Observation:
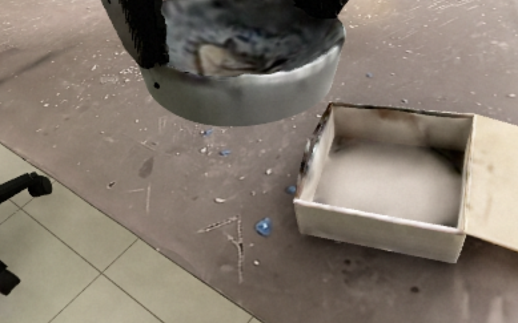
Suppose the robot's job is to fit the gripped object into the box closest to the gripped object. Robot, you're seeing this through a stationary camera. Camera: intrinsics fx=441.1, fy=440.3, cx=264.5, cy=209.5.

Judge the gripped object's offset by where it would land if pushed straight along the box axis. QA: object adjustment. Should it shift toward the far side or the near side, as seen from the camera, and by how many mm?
Far side, 8.5 mm
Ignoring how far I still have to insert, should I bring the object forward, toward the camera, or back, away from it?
I should bring it back.
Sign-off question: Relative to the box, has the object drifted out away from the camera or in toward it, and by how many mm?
In toward the camera, 8.5 mm
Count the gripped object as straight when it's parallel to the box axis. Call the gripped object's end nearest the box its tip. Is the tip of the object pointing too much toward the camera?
Yes
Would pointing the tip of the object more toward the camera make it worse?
Yes
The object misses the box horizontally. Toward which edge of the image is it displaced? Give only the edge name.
left
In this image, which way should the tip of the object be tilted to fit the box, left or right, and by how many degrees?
Right, 9 degrees
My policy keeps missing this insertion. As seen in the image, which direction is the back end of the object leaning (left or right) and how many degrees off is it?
Right, 9 degrees
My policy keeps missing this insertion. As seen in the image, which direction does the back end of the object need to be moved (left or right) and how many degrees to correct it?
Left, 9 degrees
